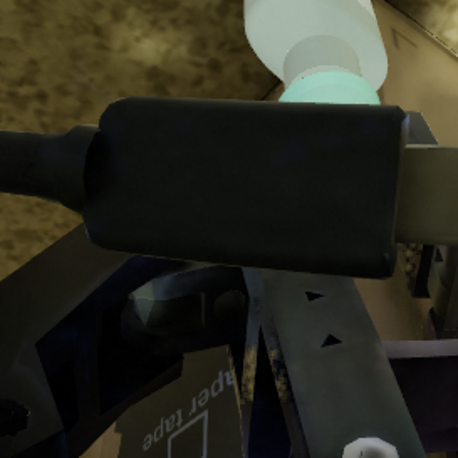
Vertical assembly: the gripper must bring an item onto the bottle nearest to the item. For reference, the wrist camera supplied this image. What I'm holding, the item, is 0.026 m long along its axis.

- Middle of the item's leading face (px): [327, 110]
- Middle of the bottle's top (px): [326, 99]
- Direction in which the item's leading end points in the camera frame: [0.01, -0.61, 0.80]
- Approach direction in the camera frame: [0.05, -0.48, 0.88]
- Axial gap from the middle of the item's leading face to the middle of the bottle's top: 4.0 mm
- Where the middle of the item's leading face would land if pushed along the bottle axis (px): [326, 100]

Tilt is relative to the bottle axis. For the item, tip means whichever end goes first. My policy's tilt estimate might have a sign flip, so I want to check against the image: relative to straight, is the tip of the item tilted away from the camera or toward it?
The tip is tilted toward the camera.
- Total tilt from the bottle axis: 9°
